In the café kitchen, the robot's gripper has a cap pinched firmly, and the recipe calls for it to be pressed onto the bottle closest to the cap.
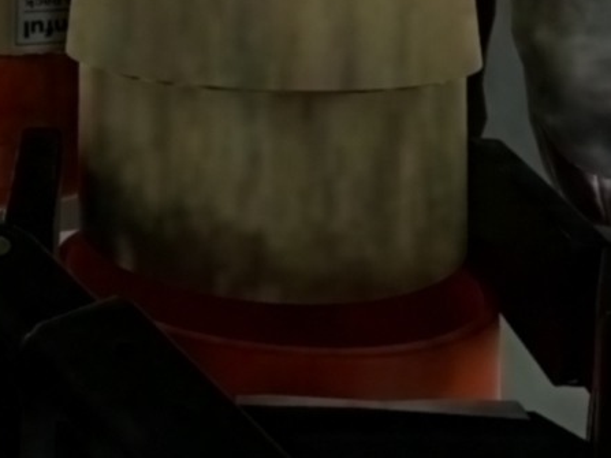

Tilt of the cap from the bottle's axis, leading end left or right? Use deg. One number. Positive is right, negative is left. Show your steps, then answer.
Leading end at [266, 262]
20 mm back along its center line: [264, 384]
If it were straight, that would be at [266, 379]
The difference has a component of 2.9 px left
At about 5.92 px/mm, that's 2.9 / 5.92 = 0.5 mm
Its tail end leans asin(0.5 / 20) = 1° that way, so its leading end points right
So: +1

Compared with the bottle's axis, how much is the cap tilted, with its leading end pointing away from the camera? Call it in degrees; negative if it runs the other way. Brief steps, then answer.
Leading end at [266, 262]
20 mm back along its center line: [264, 384]
If it were straight, that would be at [266, 379]
The difference has a component of 5.1 px closer to the camera
At about 3.07 px/mm, that's 5.1 / 3.07 = 1.7 mm
Its tail end leans asin(1.7 / 20) = 5° that way, so its leading end points farther from the camera
So: +5

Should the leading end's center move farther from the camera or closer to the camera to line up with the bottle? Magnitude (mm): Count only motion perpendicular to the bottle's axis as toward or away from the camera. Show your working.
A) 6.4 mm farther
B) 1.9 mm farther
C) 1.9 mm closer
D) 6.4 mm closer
Leading end at [266, 262], bottle at [267, 219]
Gap along the axis ≈ 5.2 mm
Pushed straight on, it lands at [266, 232]
Its miss has a component of 12.7 px closer to the camera
Scale that way ≈ 1.97 px/mm
Offset = 12.7 / 1.97 = 6.4 mm
So: A
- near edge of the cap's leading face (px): [267, 350]
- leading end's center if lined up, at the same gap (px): [267, 248]
